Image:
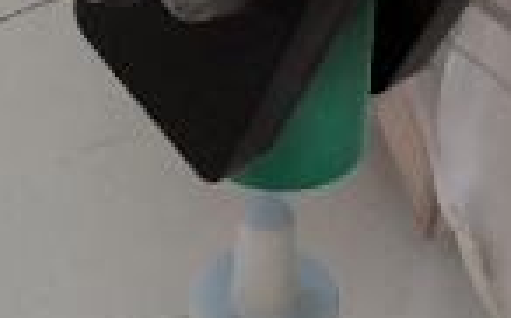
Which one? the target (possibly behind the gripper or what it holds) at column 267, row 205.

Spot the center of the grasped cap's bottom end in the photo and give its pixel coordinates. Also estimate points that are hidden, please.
(282, 148)

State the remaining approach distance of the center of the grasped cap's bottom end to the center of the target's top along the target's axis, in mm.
9.3 mm

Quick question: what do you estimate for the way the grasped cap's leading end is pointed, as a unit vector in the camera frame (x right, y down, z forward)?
[-0.04, 0.74, 0.67]

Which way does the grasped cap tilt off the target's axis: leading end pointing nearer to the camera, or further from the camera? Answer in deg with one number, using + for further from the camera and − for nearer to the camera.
-13

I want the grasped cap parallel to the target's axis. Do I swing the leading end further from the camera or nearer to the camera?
further

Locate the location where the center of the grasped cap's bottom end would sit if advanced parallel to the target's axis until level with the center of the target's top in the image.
(280, 210)
